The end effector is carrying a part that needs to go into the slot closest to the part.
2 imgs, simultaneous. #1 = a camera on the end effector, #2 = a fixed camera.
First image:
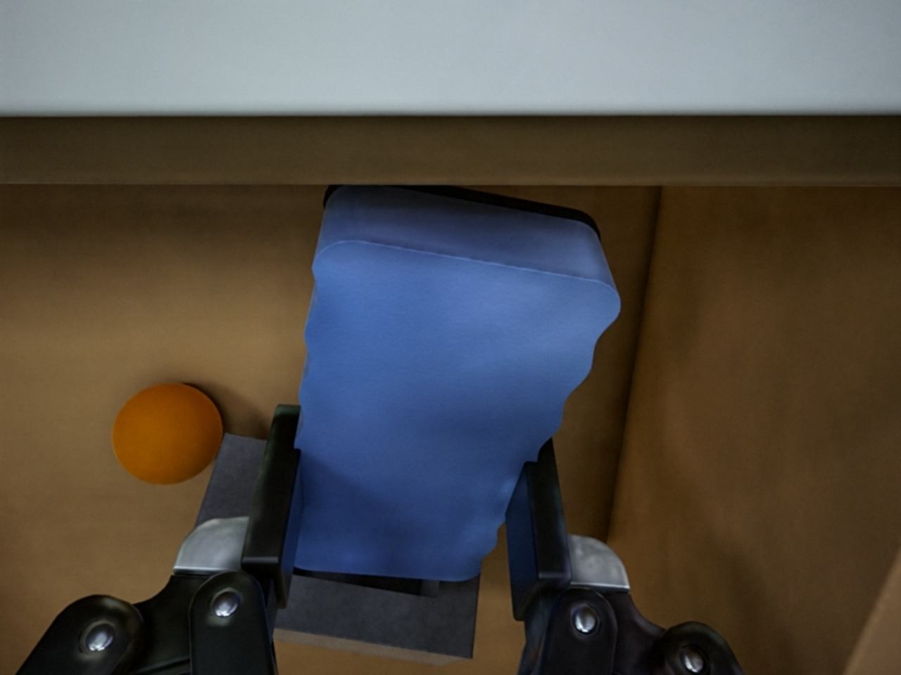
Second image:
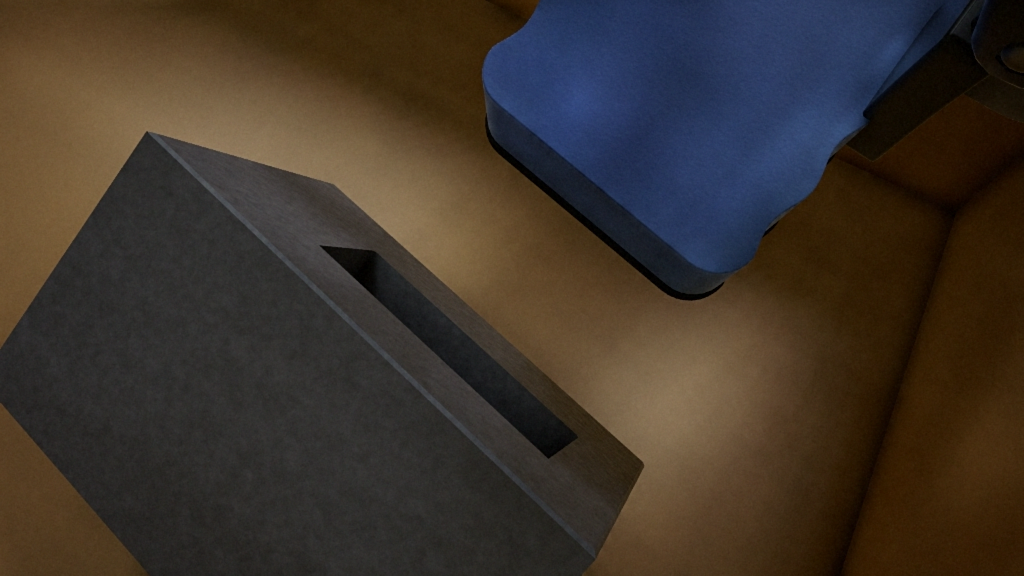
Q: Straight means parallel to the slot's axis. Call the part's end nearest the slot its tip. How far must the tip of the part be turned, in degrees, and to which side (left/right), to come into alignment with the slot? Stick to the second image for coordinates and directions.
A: 3.0 degrees, right
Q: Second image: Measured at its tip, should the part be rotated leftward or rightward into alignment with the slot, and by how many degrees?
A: Rightward, 3.0°
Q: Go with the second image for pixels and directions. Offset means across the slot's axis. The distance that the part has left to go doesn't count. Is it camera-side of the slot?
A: Yes.
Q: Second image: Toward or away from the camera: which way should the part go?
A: Away from the camera
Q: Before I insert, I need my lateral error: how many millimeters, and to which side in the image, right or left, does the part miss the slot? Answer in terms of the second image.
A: 2 mm, right
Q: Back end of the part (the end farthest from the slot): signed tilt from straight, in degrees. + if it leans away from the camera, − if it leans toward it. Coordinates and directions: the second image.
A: 16.9°
